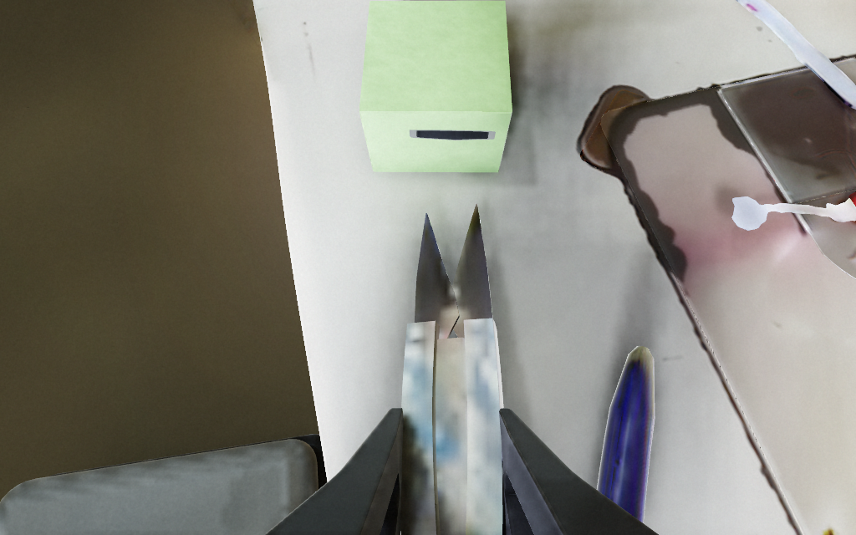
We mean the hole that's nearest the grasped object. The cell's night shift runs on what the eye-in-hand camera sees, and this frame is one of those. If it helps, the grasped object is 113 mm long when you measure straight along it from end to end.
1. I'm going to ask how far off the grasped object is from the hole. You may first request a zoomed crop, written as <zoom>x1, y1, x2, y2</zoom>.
<zoom>240, 0, 670, 430</zoom>
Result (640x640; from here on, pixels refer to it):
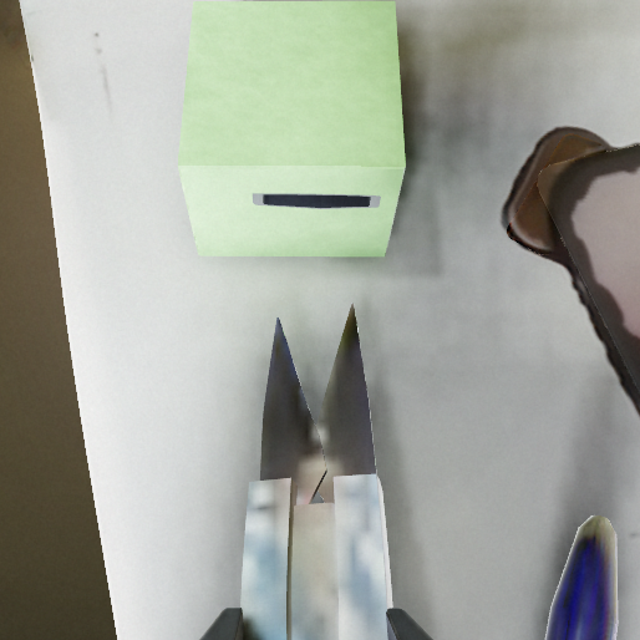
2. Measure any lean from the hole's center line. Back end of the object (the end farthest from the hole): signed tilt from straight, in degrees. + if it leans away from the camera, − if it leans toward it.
-9°
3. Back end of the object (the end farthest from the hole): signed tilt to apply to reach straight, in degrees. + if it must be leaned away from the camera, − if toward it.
9°
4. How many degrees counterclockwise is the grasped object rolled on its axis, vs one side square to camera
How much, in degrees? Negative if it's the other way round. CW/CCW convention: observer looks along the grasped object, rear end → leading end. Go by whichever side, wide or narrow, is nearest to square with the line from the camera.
+11
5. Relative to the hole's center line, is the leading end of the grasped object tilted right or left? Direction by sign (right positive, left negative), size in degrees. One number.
-1
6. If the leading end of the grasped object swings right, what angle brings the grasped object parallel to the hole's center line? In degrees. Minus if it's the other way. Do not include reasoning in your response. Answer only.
+1
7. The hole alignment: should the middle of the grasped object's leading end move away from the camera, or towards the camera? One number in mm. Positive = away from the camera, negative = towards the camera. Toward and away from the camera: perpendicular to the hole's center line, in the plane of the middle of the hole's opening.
-5.3
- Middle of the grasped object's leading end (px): [315, 310]
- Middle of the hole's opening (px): [316, 201]
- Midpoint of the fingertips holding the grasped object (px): [312, 637]
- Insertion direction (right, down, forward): [0.02, -0.93, 0.37]
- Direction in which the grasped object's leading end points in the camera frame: [0.01, -0.86, 0.51]
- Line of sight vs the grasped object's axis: 52°
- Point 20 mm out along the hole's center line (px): [316, 279]
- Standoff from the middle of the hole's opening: 24.5 mm
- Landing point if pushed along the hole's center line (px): [315, 216]
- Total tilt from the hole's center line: 9°
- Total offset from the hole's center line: 5.3 mm
